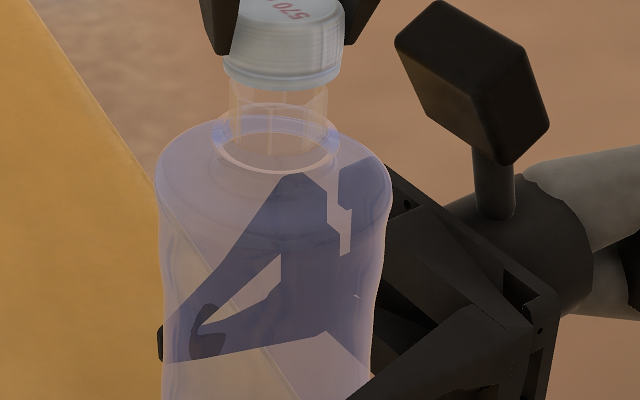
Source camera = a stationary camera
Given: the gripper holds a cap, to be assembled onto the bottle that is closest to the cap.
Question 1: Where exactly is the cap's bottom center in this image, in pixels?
(281, 68)

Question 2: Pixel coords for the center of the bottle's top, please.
(278, 84)

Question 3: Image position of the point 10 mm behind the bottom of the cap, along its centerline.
(282, 34)

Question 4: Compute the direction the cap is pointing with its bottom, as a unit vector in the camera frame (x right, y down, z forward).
[-0.03, 0.87, 0.48]

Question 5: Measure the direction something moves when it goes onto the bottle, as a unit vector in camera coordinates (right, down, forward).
[-0.05, 0.81, 0.58]

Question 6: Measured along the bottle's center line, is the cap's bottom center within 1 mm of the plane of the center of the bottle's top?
no

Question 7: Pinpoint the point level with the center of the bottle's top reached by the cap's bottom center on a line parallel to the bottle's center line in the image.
(281, 87)

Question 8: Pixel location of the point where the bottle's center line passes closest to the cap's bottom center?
(279, 65)

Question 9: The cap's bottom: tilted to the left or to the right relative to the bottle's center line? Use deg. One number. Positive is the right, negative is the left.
1

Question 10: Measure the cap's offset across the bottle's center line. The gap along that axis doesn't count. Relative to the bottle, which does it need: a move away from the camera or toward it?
away

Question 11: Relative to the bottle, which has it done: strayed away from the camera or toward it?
toward

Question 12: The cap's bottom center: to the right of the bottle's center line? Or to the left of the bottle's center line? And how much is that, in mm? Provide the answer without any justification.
0.8 mm right

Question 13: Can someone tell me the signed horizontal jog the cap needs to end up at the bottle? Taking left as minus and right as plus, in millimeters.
-0.8 mm

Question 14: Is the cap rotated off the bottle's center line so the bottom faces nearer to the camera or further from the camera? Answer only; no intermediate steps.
nearer

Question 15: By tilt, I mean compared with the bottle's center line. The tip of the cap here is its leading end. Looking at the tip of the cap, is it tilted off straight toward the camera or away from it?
Toward
